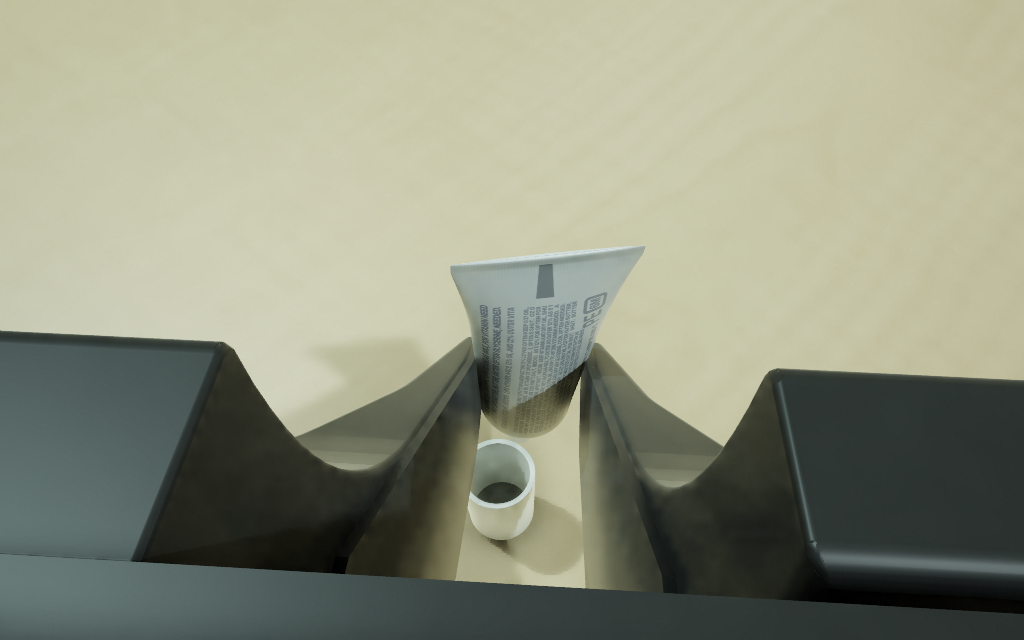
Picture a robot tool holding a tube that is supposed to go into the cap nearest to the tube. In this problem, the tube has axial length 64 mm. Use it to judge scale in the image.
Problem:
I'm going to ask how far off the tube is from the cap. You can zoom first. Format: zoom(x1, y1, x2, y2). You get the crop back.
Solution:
zoom(390, 270, 660, 540)
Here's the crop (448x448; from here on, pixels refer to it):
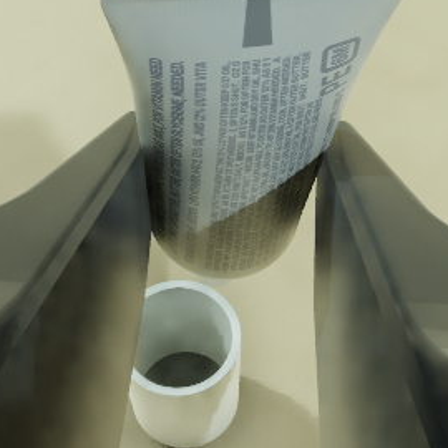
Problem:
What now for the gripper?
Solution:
Swing the tube's upper end 4° left and 8° to the far side, pivoting on its lower end. Move the tube 0.50 cm left and 0.23 cm to the near side. Then guide it straight in.
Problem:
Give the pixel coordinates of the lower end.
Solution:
(216, 259)
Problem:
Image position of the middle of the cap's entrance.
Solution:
(178, 336)
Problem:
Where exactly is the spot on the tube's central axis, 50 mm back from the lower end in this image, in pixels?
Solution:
(248, 58)
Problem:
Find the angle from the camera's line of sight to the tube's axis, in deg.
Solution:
20°
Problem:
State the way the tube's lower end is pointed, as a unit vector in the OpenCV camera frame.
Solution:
[-0.05, 0.44, 0.90]
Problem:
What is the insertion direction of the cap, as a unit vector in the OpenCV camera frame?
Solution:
[0.03, 0.56, 0.83]
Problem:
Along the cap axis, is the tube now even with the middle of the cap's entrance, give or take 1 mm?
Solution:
no
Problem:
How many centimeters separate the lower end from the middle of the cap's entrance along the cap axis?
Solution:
1.47 cm
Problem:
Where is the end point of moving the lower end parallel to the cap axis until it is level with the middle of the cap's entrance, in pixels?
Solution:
(218, 316)
